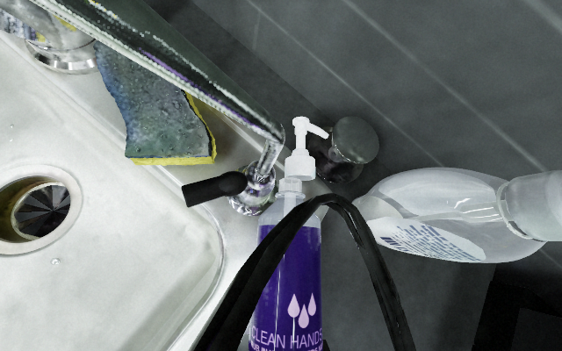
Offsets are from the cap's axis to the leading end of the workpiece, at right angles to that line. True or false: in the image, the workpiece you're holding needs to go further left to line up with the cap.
False
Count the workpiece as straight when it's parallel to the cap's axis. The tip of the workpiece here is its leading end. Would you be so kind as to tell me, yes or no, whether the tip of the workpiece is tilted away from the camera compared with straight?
Yes
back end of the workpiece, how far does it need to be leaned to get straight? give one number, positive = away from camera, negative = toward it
+6°
